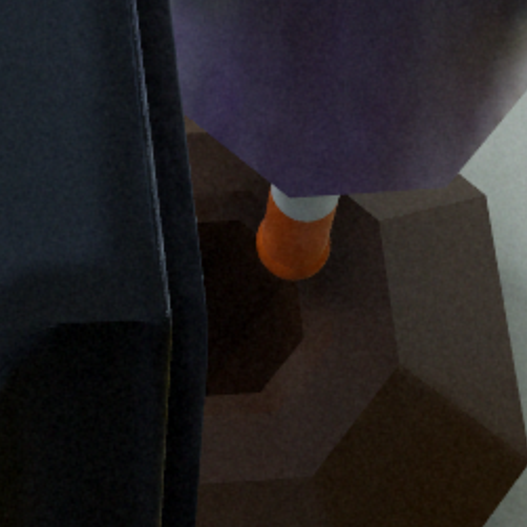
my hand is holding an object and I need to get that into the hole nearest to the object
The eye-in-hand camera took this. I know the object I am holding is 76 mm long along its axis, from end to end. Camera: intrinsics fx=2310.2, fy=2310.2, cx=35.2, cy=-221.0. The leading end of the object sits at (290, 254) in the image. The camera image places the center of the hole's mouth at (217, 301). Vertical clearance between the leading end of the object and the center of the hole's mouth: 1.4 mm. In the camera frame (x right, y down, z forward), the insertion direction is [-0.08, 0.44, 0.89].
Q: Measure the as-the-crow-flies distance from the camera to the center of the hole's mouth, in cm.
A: 14.9 cm
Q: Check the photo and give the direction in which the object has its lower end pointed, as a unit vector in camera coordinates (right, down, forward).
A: [0.02, 0.50, 0.87]
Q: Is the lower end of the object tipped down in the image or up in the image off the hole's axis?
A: down
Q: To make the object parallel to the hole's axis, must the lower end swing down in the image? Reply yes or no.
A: no
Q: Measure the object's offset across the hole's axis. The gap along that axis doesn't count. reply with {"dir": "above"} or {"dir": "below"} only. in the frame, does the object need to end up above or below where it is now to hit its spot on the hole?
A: {"dir": "below"}
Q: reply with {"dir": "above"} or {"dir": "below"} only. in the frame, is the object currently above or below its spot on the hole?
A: {"dir": "above"}
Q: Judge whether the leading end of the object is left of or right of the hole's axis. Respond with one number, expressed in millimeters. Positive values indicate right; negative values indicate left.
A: 5
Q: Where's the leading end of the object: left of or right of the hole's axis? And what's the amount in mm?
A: 5 mm right
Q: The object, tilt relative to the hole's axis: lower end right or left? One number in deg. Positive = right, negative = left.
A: 6
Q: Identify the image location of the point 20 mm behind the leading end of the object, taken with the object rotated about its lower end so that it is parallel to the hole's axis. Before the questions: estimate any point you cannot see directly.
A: (355, 160)
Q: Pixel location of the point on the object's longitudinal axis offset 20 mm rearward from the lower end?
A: (316, 139)
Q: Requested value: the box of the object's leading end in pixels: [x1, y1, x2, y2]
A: [256, 221, 324, 287]
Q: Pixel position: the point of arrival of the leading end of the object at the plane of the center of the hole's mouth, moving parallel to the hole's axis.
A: (286, 259)
